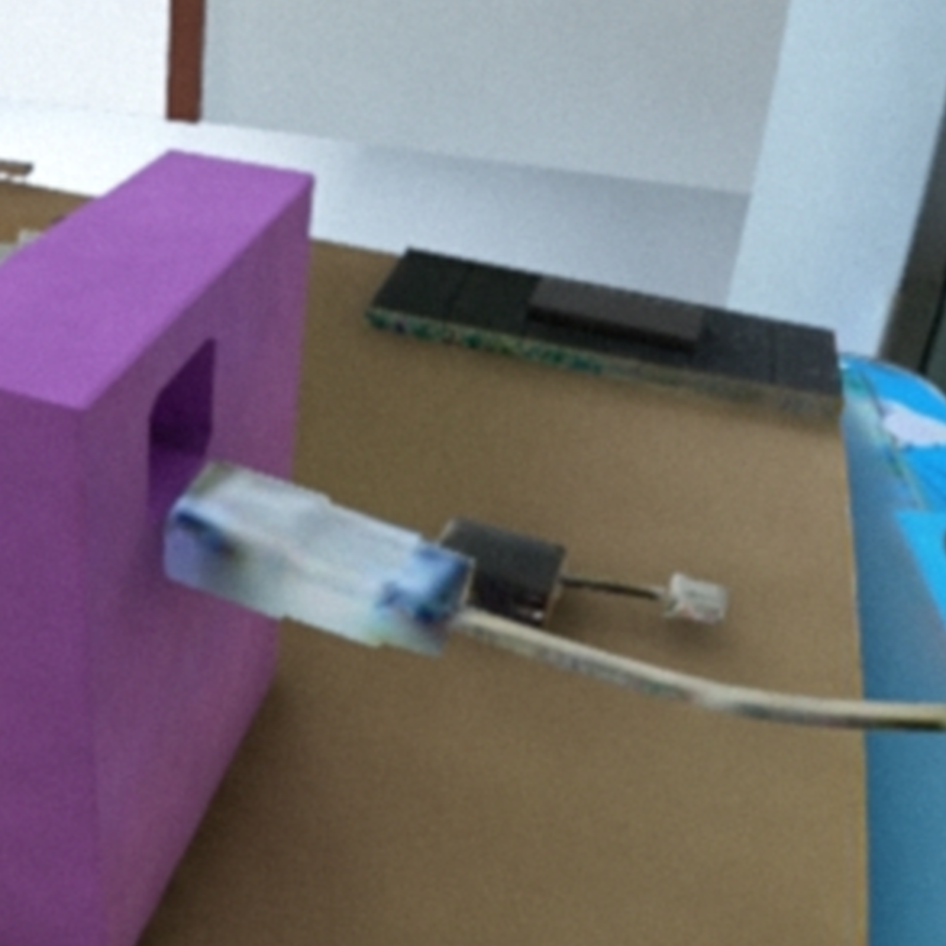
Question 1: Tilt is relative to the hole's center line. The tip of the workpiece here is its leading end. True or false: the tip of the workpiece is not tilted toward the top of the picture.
False

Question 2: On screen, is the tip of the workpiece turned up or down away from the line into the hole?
up

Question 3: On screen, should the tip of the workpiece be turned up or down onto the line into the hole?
down

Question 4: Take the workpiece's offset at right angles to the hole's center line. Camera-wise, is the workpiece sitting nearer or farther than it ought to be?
farther

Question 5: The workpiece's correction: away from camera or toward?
Toward the camera.

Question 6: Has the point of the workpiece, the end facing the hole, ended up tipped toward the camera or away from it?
Away from it

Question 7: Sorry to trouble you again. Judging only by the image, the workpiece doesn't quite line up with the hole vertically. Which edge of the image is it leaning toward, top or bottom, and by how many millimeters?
Bottom, 9 mm

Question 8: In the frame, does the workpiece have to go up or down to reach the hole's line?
It has to go up in the frame.

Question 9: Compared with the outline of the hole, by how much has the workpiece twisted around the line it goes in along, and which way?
Anticlockwise, 8°.

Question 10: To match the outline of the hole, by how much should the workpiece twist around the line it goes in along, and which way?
Clockwise, 8°.

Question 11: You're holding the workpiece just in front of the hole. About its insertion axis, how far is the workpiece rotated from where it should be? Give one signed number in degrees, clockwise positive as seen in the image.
-8°
